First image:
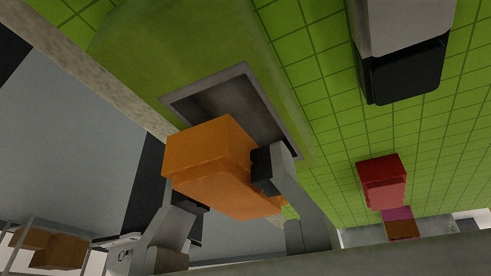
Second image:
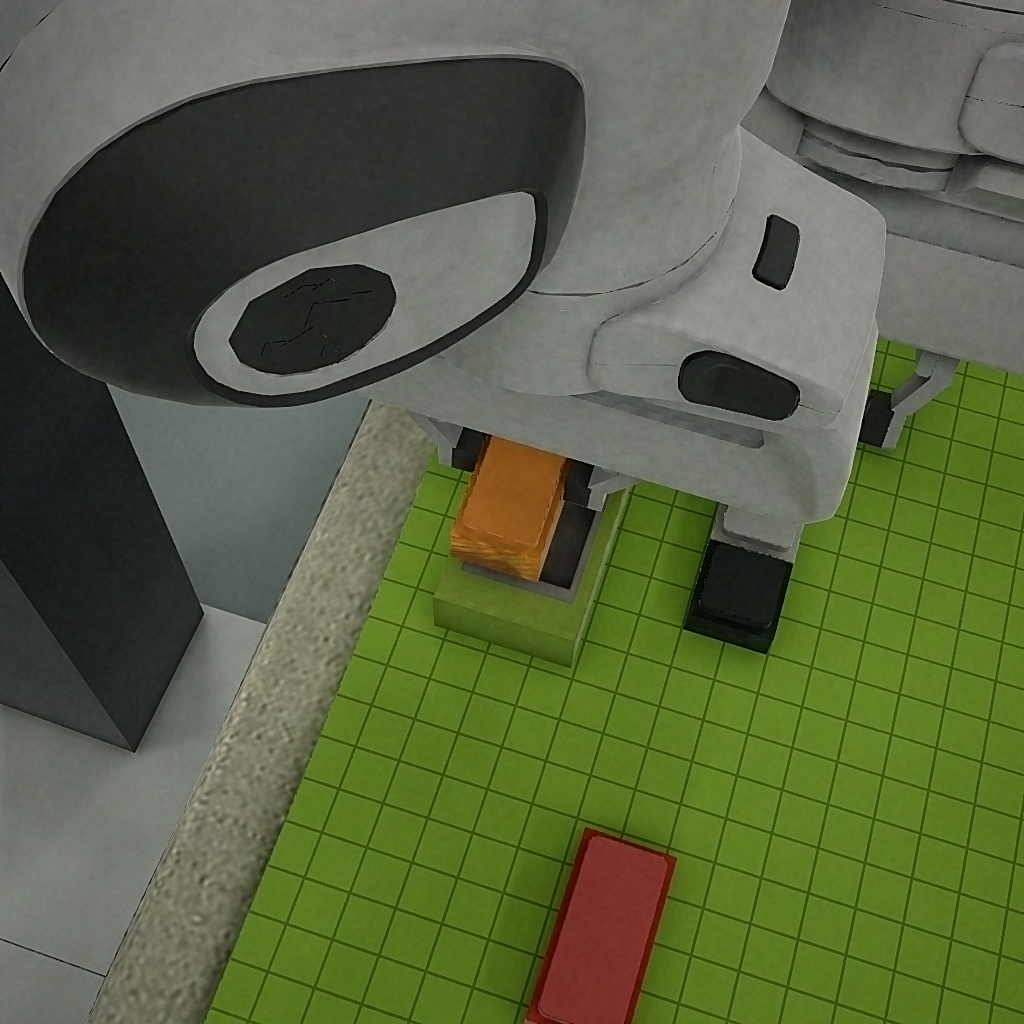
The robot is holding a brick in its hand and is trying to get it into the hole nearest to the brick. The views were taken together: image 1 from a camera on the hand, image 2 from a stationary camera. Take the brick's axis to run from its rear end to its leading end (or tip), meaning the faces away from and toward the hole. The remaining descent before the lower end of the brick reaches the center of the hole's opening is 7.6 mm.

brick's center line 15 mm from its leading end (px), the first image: [233, 184]
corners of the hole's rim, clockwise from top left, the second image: [530, 404], [623, 431], [569, 590], [472, 559]
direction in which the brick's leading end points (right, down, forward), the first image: [-0.04, -0.83, 0.56]
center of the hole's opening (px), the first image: [243, 134]
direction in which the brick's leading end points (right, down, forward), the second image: [-0.02, 0.43, 0.90]
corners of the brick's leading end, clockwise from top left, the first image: [166, 136], [228, 112], [283, 173], [236, 185]
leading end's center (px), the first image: [233, 157]

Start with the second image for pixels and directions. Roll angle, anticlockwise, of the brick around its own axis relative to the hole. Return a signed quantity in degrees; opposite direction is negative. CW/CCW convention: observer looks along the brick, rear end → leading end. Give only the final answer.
1
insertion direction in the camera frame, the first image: [-0.02, -0.81, 0.58]
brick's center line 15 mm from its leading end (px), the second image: [522, 472]
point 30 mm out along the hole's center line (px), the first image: [244, 190]

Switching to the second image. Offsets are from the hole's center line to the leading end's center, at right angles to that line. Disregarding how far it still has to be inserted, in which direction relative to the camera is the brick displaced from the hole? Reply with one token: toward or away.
toward
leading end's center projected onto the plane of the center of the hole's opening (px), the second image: [520, 501]
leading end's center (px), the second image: [521, 491]
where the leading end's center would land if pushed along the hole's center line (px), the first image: [233, 145]
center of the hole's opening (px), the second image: [549, 494]

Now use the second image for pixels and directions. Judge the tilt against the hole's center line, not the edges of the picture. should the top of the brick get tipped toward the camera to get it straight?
no

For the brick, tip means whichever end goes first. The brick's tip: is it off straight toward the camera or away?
Away, by 2°.

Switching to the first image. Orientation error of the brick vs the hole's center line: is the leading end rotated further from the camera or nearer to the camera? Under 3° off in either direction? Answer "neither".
neither
